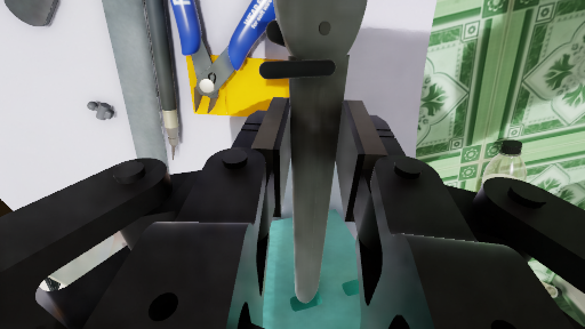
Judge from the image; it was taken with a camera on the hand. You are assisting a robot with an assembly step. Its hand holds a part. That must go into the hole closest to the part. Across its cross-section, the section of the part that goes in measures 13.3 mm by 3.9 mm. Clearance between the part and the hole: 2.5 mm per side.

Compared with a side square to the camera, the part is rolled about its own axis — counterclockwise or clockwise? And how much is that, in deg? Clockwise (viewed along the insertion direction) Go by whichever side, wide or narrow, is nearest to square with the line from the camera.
counterclockwise, 24.6°
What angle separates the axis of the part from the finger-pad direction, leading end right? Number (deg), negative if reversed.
1.2
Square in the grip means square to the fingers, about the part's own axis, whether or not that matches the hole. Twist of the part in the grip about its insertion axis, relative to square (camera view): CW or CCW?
CCW
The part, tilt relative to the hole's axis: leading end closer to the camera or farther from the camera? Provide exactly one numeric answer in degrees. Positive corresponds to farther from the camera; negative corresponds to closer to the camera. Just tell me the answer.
-2.2
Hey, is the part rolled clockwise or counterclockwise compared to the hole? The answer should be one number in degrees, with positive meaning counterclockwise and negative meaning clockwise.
3.5
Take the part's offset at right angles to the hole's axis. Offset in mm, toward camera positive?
7.4 mm
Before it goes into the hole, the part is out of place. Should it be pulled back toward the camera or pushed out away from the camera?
Pushed out
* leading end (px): (306, 300)
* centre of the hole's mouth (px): (306, 300)
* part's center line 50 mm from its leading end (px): (309, 229)
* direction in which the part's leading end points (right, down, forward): [0.00, 0.88, 0.48]
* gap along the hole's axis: 12.6 mm
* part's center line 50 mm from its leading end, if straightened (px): (309, 233)
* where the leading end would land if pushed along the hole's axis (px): (305, 313)
